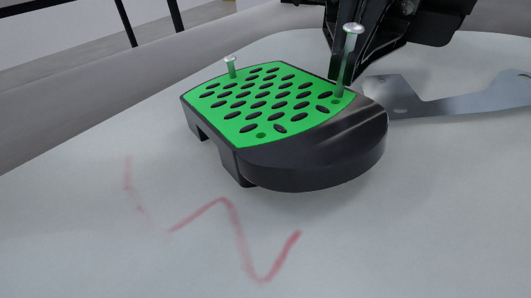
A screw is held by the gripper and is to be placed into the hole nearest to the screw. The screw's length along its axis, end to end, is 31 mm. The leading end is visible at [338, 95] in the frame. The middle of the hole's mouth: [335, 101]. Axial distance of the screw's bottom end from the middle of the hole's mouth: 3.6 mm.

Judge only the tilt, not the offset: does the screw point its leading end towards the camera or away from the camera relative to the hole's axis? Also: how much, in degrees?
Away, 7°
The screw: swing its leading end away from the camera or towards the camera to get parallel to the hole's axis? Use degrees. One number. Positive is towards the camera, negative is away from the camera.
7
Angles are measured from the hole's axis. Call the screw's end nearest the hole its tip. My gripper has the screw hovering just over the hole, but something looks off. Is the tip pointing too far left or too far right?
Too far left.
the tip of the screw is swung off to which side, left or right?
left
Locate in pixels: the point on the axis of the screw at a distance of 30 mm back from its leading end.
[354, 26]
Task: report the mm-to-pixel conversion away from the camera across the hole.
1.1
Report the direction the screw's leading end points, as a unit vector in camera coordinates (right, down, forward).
[-0.04, 0.72, 0.69]
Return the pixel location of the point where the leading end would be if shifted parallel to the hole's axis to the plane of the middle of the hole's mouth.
[338, 102]
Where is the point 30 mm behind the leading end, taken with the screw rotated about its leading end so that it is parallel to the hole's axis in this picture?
[337, 23]
